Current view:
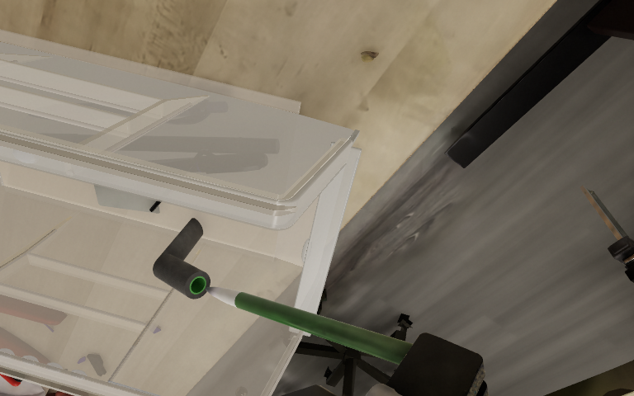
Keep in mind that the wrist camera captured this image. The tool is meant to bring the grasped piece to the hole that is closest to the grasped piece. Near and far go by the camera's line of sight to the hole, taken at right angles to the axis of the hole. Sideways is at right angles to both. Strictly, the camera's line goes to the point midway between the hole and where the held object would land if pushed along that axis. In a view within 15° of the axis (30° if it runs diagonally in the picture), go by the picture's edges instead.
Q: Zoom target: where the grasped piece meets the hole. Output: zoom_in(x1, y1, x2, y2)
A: zoom_in(160, 240, 260, 340)
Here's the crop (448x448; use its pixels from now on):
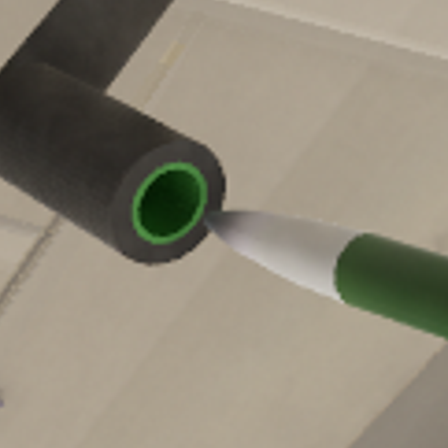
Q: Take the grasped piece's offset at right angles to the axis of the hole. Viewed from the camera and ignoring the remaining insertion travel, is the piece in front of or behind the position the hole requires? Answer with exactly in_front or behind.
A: behind
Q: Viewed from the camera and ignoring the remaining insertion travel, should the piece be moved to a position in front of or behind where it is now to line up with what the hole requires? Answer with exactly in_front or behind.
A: in_front
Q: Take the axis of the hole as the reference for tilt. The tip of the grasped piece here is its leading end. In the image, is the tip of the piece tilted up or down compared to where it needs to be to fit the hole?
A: down
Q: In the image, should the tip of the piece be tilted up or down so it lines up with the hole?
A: up
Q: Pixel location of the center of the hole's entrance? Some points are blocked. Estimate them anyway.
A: [170, 203]
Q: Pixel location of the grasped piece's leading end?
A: [206, 217]
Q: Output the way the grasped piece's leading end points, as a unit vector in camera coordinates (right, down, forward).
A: [-0.77, -0.04, 0.63]
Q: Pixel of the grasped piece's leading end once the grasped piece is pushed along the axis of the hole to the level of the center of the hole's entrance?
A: [196, 212]
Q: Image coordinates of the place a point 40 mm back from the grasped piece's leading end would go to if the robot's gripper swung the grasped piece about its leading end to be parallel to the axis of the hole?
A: [396, 325]
